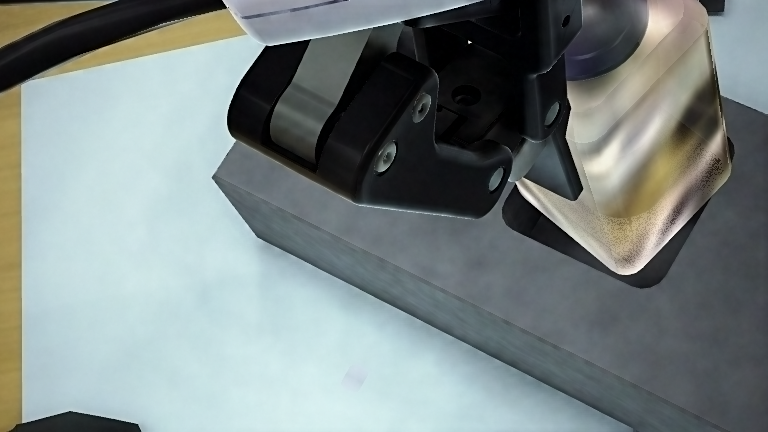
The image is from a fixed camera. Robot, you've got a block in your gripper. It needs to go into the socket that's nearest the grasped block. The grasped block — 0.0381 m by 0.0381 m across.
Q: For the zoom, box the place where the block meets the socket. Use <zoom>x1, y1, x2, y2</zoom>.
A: <zoom>368, 0, 768, 400</zoom>
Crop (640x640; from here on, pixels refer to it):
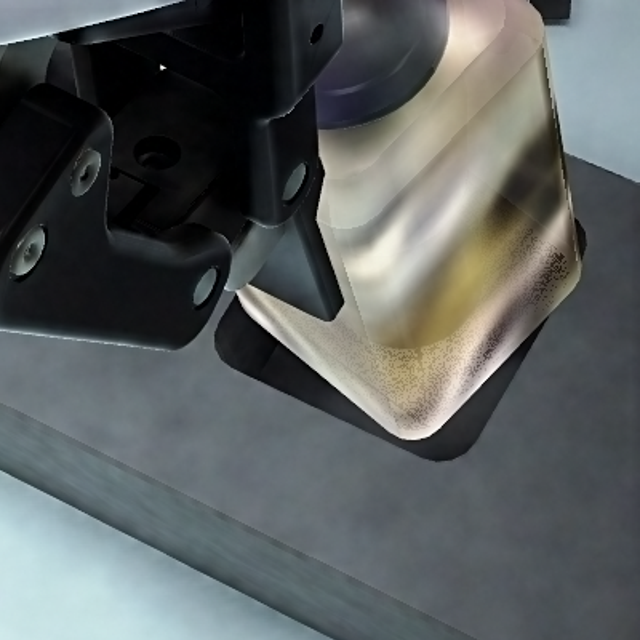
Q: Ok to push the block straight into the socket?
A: No. Turn the block 13.9° counterclockwise, as seen from its top. Then guide it straight in.
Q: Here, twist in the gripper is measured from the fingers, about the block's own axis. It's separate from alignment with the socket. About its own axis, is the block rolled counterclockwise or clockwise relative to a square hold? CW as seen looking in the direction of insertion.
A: Clockwise
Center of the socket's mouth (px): (398, 290)
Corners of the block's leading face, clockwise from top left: (402, 119), (596, 268), (416, 456), (226, 298)
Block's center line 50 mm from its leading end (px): (365, 129)
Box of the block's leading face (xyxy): [226, 119, 596, 456]
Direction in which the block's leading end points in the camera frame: [0.23, 0.39, 0.89]
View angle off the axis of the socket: 26.3°
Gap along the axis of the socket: 2 mm
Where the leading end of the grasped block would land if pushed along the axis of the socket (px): (411, 289)
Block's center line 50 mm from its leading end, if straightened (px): (359, 121)
